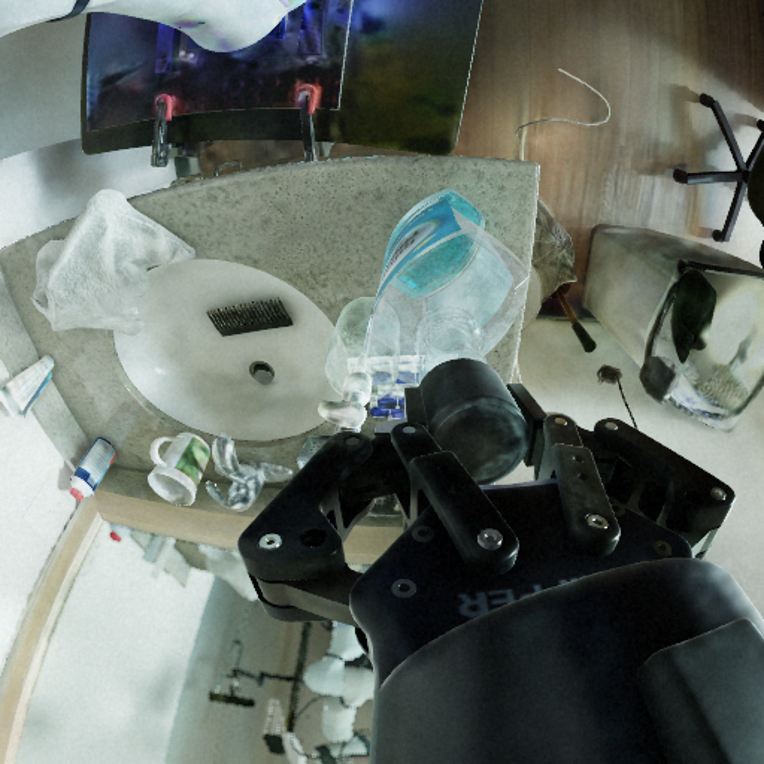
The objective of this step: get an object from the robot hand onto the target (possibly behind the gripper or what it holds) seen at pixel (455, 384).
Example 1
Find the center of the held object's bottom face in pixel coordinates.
[461, 399]
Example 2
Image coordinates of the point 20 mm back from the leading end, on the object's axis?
[468, 419]
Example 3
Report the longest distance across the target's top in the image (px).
68
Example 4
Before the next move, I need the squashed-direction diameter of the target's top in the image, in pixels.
53
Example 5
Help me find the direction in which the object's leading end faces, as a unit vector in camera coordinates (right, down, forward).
[0.02, -0.37, 0.93]
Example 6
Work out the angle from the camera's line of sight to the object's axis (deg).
27
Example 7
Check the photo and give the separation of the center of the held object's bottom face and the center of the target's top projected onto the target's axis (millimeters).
15.5
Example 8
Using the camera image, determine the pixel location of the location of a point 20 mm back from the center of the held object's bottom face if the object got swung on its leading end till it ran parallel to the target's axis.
[465, 429]
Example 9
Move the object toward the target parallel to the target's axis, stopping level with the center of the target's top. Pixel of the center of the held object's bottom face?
[457, 379]
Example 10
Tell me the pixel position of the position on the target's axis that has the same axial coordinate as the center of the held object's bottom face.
[458, 404]
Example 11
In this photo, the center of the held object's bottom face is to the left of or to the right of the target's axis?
right
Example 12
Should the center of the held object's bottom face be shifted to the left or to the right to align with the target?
left
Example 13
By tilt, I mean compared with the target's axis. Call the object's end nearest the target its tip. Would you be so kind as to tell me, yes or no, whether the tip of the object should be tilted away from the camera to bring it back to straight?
No
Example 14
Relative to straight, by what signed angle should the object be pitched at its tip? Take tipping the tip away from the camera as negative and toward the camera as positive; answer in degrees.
+15°
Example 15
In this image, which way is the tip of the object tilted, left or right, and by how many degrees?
Left, 6 degrees
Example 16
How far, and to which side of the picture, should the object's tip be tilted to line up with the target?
6° to the right
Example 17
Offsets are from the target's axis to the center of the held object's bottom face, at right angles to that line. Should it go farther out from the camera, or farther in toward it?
Farther out from the camera, 2.6 mm.
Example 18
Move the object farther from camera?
Yes
